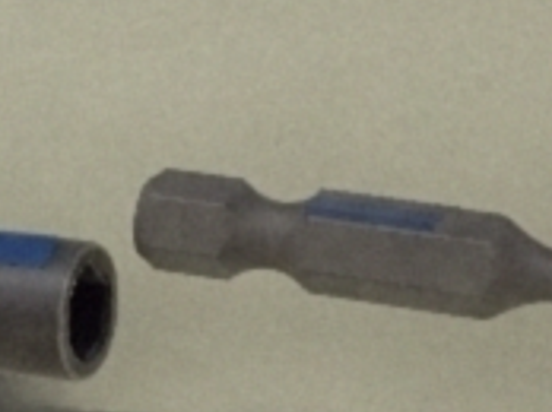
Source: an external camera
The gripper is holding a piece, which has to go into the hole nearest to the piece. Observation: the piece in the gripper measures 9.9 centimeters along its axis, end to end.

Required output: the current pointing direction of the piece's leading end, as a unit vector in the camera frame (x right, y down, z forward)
[-0.91, -0.22, 0.36]
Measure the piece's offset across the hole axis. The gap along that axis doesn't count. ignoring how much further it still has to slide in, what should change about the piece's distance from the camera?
make it farther
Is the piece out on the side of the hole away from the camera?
No
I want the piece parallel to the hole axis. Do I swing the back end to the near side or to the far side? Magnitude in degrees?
Near side, 4°
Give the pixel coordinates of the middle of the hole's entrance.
[90, 312]
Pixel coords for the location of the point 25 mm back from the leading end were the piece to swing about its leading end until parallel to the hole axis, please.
[489, 247]
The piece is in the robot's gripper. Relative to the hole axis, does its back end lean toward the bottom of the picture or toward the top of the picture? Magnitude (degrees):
Down, 3°
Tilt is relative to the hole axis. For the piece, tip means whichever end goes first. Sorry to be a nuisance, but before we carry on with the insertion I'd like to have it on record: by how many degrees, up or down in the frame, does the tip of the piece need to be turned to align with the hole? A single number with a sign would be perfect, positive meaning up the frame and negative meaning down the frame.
-3°
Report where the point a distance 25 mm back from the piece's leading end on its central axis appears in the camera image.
[491, 267]
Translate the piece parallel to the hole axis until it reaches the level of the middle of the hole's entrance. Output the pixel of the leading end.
[87, 211]
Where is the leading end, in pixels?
[146, 216]
